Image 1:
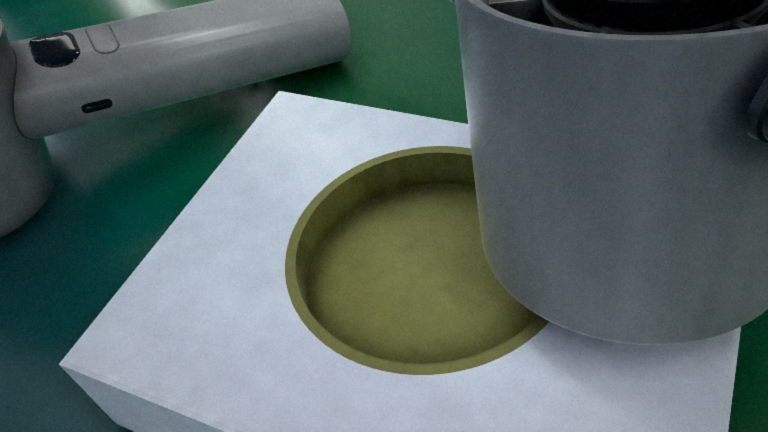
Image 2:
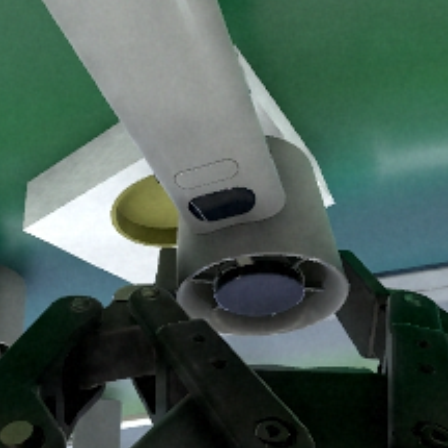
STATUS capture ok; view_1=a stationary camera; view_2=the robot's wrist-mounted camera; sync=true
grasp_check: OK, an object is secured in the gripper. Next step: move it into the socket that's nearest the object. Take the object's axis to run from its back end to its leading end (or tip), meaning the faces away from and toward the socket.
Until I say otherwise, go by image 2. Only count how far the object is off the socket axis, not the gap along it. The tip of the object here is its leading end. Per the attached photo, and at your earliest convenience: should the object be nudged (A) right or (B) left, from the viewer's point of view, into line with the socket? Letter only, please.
B

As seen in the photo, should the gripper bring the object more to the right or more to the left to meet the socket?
It should bring it more to the left.

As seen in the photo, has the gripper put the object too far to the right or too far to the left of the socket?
It has put it too far to the right.

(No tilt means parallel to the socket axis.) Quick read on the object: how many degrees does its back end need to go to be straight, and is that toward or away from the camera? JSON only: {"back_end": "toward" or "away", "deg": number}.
{"back_end": "away", "deg": 5}

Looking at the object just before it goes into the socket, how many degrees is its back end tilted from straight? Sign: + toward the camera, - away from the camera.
+5°

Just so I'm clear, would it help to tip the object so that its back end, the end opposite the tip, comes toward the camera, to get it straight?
No

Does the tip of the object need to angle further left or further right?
Further left

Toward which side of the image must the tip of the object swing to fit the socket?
Left

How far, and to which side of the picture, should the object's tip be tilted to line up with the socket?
7° to the left

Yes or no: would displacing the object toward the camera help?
No
